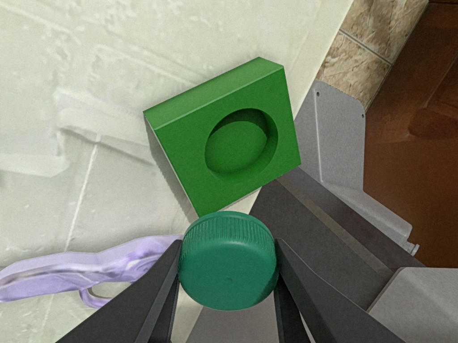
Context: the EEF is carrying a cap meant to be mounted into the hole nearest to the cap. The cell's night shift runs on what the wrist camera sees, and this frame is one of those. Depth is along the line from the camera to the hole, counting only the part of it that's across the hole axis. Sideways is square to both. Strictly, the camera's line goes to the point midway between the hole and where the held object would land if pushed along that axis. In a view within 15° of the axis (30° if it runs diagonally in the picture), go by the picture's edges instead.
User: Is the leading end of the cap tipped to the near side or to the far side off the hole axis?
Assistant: Far side
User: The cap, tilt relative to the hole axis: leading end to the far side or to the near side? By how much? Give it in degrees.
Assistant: 16° to the far side
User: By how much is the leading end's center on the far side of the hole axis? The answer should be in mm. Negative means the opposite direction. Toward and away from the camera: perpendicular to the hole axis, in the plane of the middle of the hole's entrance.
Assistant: +8.7
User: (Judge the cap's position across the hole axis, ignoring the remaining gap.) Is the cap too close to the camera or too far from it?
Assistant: Too far
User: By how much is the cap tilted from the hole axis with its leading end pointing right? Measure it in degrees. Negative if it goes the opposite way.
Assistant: +19
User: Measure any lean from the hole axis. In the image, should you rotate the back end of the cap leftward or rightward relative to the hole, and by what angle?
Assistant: Rightward, 19°
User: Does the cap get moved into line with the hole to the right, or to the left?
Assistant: right
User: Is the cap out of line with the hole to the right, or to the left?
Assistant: left
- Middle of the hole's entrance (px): (243, 147)
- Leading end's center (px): (227, 248)
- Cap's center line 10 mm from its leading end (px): (227, 264)
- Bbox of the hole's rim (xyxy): [204, 108, 278, 183]
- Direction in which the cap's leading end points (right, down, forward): [0.01, -0.48, 0.88]
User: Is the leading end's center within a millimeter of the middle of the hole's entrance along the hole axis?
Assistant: No
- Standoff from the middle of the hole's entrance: 41.4 mm
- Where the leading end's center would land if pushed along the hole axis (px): (198, 199)
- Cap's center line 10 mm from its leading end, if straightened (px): (237, 263)
